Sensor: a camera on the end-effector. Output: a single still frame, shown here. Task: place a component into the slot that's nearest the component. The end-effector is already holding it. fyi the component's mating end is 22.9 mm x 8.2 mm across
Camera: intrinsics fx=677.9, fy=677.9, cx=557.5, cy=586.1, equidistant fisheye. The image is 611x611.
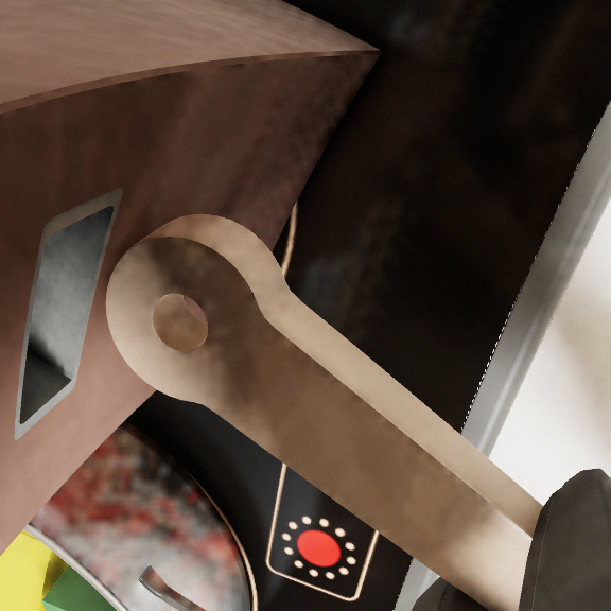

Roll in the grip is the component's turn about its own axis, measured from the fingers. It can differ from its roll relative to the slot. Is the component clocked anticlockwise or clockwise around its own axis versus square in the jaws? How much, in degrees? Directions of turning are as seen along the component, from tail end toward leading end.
anticlockwise, 3°
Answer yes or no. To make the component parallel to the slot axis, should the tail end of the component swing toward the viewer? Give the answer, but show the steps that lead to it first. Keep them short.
If it were straight, the component would be seen about 65° from end-on
It's seen about 75° from end-on
Its tail end leans 75 - 65 = 10° away from the viewer, so its leading end points toward the viewer
Answer: yes
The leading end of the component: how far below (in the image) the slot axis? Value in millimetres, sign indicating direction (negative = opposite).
-10.1
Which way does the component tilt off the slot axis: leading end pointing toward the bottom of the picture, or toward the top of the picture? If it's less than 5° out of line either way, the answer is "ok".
up
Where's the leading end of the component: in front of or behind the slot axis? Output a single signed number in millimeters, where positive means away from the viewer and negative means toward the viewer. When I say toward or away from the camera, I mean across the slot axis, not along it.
+7.1
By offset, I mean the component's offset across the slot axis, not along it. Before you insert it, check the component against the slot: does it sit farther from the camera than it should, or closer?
Farther
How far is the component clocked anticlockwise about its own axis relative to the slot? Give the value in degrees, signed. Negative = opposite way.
+1
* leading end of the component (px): [129, 257]
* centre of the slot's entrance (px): [60, 318]
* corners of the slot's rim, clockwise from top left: [46, 236], [115, 203], [73, 380], [19, 427]
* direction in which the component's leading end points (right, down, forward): [-0.68, -0.53, -0.51]
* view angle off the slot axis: 63°
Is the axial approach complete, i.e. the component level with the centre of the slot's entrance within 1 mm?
yes
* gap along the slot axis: 0.5 mm
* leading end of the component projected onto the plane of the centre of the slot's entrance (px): [126, 256]
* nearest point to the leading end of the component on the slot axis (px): [63, 320]
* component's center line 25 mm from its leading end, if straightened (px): [289, 352]
